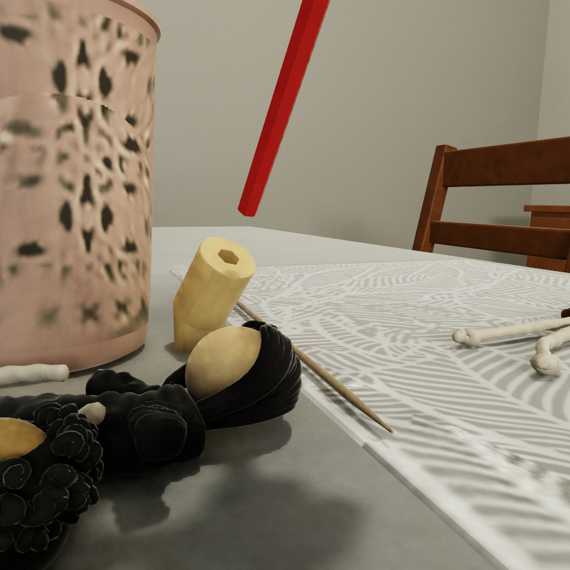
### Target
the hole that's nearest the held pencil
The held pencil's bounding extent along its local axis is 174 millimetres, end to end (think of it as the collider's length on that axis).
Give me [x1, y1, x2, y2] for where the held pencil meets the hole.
[200, 140, 350, 290]
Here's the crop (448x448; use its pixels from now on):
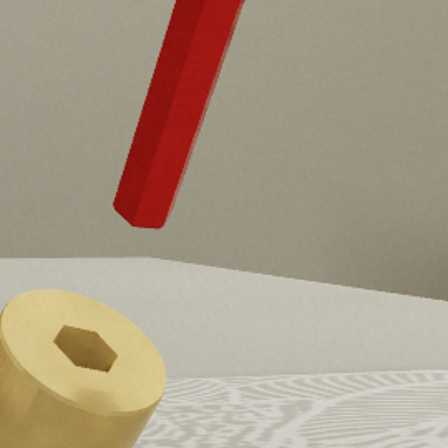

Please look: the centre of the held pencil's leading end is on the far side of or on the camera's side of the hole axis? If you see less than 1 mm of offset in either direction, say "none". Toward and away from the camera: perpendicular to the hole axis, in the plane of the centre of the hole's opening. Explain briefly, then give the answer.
Leading end at (141, 212), hole at (85, 348)
Gap along the axis ≈ 19.6 mm
Pushed straight in, it lands at (76, 335)
Its miss has a component of 7.6 px away from the camera
Scale that way ≈ 4.52 px/mm
Offset = 7.6 / 4.52 = 1.7 mm
Answer: far side

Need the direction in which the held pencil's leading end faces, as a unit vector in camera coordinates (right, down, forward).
[-0.31, 0.68, 0.66]
